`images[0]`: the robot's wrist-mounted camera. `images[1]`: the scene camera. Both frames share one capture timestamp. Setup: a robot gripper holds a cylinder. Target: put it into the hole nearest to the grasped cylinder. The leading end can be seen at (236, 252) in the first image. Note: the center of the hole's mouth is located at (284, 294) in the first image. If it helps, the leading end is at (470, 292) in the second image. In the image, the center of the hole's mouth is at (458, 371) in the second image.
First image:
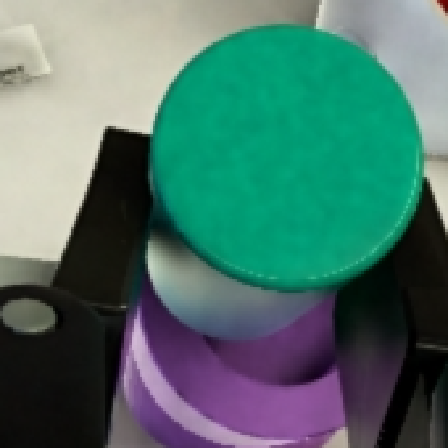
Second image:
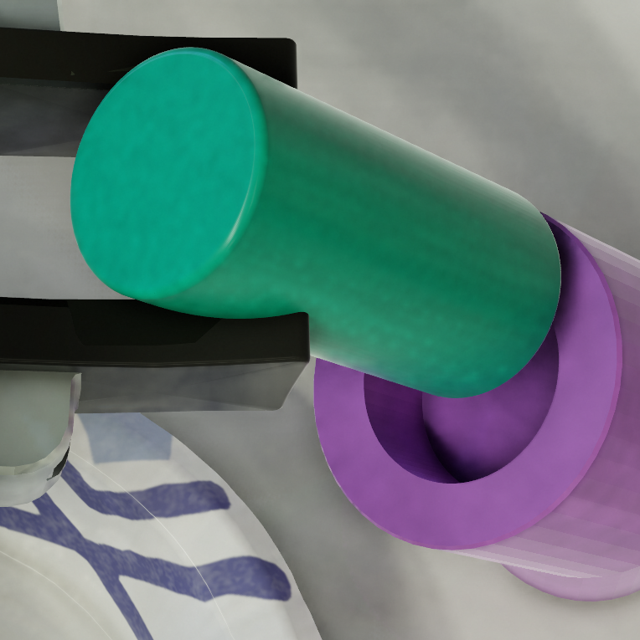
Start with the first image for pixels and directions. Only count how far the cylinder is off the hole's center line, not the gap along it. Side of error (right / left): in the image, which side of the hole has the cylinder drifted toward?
Left

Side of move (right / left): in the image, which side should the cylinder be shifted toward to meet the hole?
Right
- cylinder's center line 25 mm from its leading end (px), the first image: (253, 221)
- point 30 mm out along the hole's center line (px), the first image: (323, 254)
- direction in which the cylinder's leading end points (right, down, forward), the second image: [0.61, 0.18, 0.77]

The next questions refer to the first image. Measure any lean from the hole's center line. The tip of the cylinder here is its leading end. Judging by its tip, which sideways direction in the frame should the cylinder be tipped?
Left

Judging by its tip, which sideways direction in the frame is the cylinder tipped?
Right

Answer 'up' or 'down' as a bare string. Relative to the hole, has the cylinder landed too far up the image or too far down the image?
up

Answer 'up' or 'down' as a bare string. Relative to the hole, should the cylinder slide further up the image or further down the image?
down
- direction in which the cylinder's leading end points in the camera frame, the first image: [-0.08, 0.35, 0.94]
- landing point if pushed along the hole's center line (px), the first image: (233, 257)
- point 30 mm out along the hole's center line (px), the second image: (331, 328)
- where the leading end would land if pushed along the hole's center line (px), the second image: (484, 298)

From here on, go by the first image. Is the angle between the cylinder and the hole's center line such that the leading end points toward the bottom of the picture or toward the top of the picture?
up
